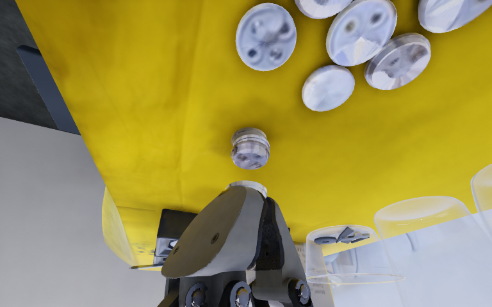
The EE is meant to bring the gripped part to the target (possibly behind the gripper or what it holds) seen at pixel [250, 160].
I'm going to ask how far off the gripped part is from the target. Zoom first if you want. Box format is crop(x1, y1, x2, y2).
crop(190, 130, 290, 230)
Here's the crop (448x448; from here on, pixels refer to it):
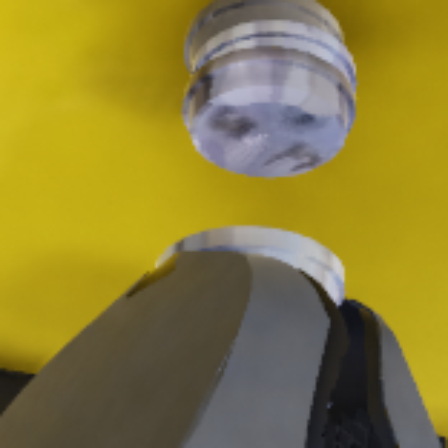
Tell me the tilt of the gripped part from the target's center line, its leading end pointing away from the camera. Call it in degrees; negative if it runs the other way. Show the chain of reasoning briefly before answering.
Leading end at [249, 272]
10 mm back along its center line: [247, 341]
If it were straight, that would be at [248, 341]
The difference has a component of 0.3 px nearer to the camera
At about 3.08 px/mm, that's 0.3 / 3.08 = 0.1 mm
Its tail end leans asin(0.1 / 10) = 1° that way, so its leading end points further from the camera
Answer: +1
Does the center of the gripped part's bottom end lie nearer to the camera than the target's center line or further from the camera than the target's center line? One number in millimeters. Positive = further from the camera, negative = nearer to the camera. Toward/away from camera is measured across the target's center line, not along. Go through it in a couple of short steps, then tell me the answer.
Leading end at [249, 272], target at [268, 134]
Gap along the axis ≈ 20.0 mm
Pushed straight on, it lands at [251, 153]
Its miss has a component of 19.2 px further from the camera
Scale that way ≈ 3.89 px/mm
Offset = 19.2 / 3.89 = 4.9 mm
Answer: +4.9
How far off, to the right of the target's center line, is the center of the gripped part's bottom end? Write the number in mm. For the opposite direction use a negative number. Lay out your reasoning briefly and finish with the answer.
Leading end at [249, 272], target at [268, 134]
Gap along the axis ≈ 20.0 mm
Pushed straight on, it lands at [251, 153]
Its miss has a component of 16.2 px to the left
Scale that way ≈ 6.67 px/mm
Offset = 16.2 / 6.67 = 2.4 mm
Answer: -2.4
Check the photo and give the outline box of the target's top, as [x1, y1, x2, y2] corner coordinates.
[190, 84, 347, 178]
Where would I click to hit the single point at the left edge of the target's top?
[189, 133]
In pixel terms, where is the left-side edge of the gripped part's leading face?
[155, 269]
